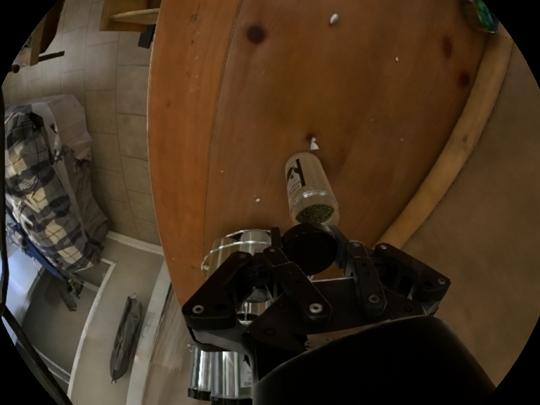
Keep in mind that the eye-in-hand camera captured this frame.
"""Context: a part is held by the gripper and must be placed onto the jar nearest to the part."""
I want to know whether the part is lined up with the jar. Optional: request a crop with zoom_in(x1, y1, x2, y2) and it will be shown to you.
zoom_in(250, 150, 390, 290)
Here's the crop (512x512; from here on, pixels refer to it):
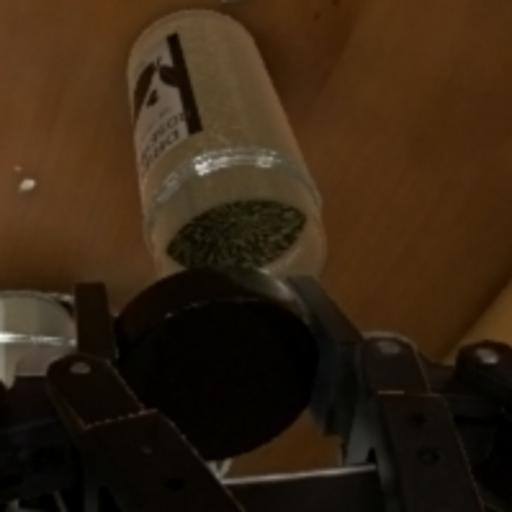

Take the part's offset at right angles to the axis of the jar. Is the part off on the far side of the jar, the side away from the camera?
Yes

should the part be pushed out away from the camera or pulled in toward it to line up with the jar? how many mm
pulled in toward the camera, 6 mm

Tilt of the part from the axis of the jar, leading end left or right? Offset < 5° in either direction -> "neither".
left

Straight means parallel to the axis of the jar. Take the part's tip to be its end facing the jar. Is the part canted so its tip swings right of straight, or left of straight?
Left

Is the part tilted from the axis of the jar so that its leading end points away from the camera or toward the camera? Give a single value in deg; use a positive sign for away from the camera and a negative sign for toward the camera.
12

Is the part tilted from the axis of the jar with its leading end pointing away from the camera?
yes

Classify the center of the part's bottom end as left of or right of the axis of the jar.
left
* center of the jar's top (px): (243, 262)
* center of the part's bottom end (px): (206, 351)
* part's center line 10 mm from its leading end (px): (215, 381)
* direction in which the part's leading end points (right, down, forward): [-0.05, -0.44, 0.90]
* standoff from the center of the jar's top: 18 mm
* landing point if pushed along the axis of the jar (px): (196, 291)
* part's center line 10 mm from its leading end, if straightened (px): (211, 389)
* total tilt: 14°
